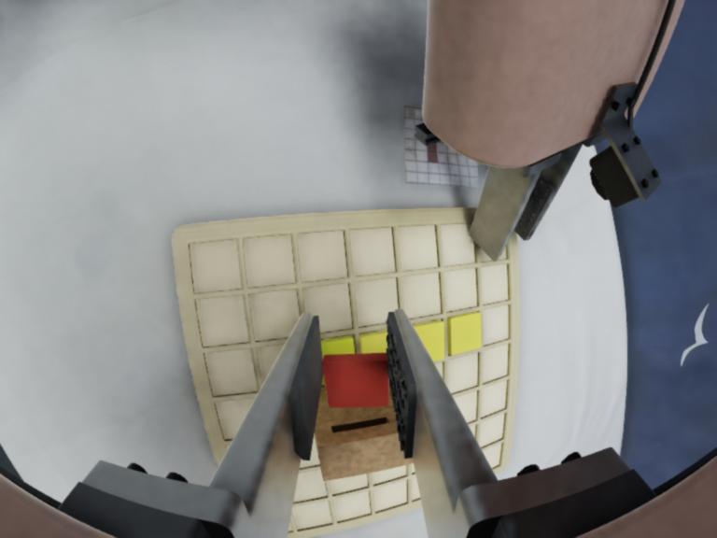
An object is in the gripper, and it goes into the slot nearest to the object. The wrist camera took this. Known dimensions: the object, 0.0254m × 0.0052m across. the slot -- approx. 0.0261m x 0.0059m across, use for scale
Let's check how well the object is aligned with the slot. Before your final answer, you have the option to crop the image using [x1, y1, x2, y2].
[310, 320, 460, 470]
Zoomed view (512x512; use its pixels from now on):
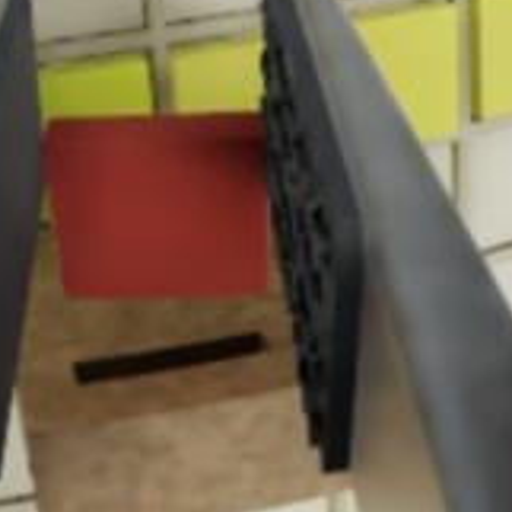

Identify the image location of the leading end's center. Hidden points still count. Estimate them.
(166, 285)

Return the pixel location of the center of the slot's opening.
(172, 358)

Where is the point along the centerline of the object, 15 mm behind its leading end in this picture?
(159, 196)

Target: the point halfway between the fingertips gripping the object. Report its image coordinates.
(151, 77)

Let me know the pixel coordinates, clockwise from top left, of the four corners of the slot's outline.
(71, 363), (260, 331), (273, 350), (77, 385)

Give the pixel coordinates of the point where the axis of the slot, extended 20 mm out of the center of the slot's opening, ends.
(159, 223)

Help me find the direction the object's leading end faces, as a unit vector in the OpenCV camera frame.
[0.06, 0.92, 0.38]

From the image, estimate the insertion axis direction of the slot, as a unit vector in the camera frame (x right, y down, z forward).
[0.08, 1.00, 0.06]

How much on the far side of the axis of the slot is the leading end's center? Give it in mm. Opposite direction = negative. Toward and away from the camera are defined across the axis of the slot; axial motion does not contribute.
-3.7

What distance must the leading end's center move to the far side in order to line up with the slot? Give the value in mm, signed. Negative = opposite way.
+3.7

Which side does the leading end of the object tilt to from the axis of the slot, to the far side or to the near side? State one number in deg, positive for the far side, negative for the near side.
+19

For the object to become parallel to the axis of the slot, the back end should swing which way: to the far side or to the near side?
Far side

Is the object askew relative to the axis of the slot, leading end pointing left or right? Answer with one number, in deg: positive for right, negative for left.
0

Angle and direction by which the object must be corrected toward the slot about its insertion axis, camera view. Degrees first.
14° counterclockwise

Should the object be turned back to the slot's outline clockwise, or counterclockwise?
counterclockwise

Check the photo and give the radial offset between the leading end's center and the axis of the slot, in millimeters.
3.7
